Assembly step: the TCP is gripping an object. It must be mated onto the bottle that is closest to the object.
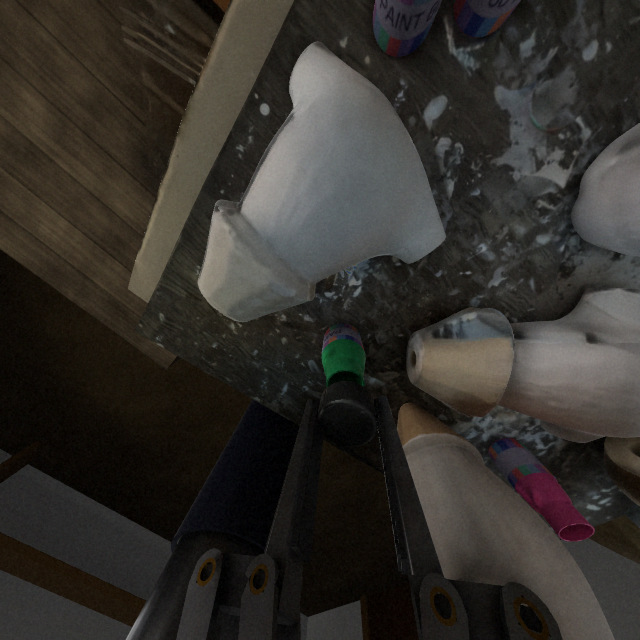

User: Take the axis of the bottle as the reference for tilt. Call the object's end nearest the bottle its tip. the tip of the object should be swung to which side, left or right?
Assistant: left
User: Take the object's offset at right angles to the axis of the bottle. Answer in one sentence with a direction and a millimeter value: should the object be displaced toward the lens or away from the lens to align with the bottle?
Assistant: It should be displaced 2.2 mm toward the lens.
